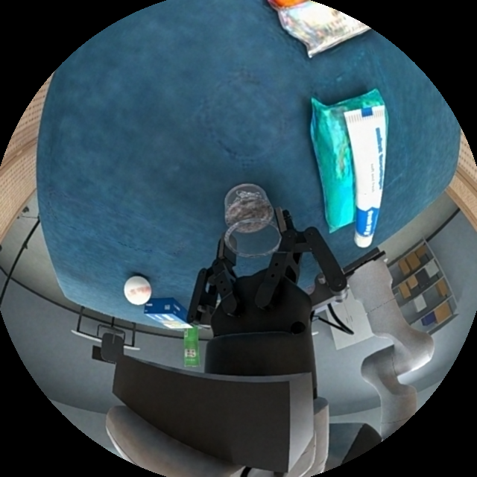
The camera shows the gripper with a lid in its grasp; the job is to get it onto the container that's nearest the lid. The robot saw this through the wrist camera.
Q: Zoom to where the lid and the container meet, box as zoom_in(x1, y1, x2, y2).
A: zoom_in(190, 180, 300, 290)
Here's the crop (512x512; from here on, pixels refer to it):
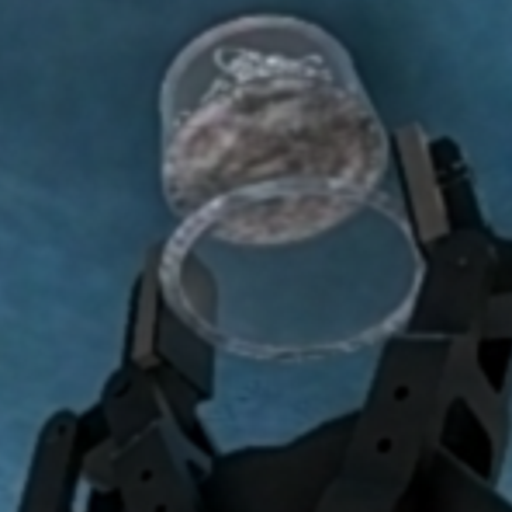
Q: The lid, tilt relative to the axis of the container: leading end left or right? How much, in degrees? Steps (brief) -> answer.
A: Leading end at (297, 260)
10 mm back along its center line: (300, 295)
If it were straight, that would be at (305, 295)
The difference has a component of 4.9 px left
At about 4.63 px/mm, that's 4.9 / 4.63 = 1.1 mm
Its tail end leans asin(1.1 / 10) = 6° that way, so its leading end points right
Answer: Right, 6 deg
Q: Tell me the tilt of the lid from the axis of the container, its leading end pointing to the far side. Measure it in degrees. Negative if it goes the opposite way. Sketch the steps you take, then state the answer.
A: If it were straight, the lid would be seen about 50° from end-on
It's seen about 49° from end-on
Its tail end leans 50 - 49 = 1° to the near side, so its leading end points to the far side
Answer: +1
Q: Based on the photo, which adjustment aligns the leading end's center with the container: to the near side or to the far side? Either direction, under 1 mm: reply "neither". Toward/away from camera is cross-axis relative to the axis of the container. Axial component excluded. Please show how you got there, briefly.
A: Leading end at (297, 260), container at (275, 168)
Gap along the axis ≈ 33.7 mm
Pushed straight on, it lands at (274, 159)
Its miss has a component of 8.6 px to the near side
Scale that way ≈ 2.89 px/mm
Offset = 8.6 / 2.89 = 3.0 mm
Answer: Far side
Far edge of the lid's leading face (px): (314, 338)
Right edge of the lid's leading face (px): (430, 241)
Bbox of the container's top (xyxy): [162, 75, 386, 246]
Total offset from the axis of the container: 3.0 mm
